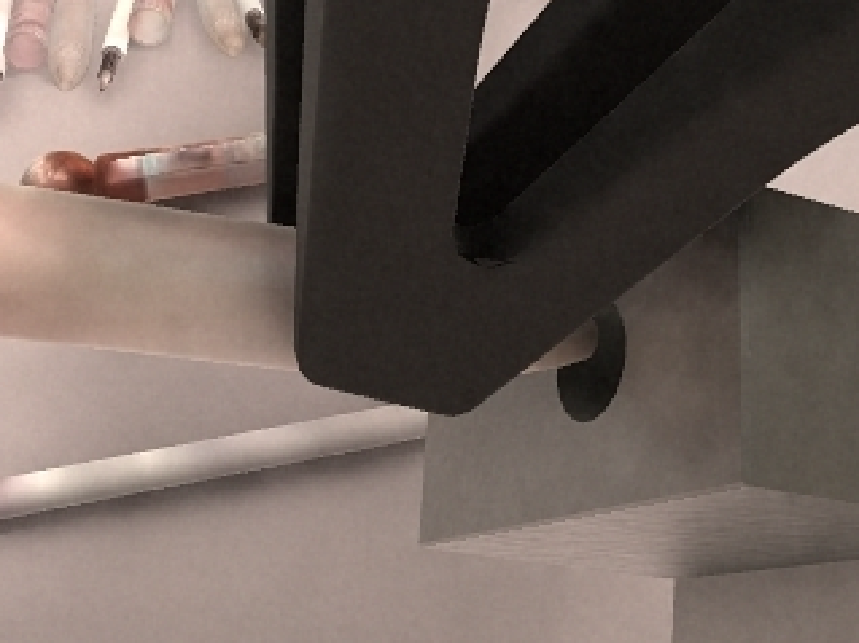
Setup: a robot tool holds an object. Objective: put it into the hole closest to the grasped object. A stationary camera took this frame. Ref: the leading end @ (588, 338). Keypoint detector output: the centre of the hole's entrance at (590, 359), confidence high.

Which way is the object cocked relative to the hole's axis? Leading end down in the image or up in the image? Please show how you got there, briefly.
Leading end at (588, 338)
30 mm back along its center line: (247, 292)
If it were straight, that would be at (255, 268)
The difference has a component of 25.1 px down in the image
At about 13.22 px/mm, that's 25.1 / 13.22 = 1.9 mm
Its rear end leans asin(1.9 / 30) = 4° that way, so its leading end points up in the image
Answer: up
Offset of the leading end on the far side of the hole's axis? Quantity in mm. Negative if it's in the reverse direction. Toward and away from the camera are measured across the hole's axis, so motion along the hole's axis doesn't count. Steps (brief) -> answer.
Leading end at (588, 338), hole at (590, 359)
Gap along the axis ≈ 0.9 mm
Pushed straight in, it lands at (597, 340)
Its miss has a component of 2.8 px toward the camera
Scale that way ≈ 6.19 px/mm
Offset = 2.8 / 6.19 = 0.5 mm
Answer: -0.5
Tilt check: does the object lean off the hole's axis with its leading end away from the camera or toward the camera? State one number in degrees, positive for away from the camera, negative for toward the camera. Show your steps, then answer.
Leading end at (588, 338)
30 mm back along its center line: (247, 292)
If it were straight, that would be at (255, 268)
The difference has a component of 3.9 px away from the camera
At about 4.09 px/mm, that's 3.9 / 4.09 = 1.0 mm
Its rear end leans asin(1.0 / 30) = 2° that way, so its leading end points toward the camera
Answer: -2
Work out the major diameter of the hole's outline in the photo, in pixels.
127 px
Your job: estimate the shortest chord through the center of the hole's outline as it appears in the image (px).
66 px
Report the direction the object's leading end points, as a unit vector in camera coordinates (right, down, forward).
[0.90, 0.16, 0.41]
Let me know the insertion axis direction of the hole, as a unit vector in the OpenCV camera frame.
[0.87, 0.23, 0.43]
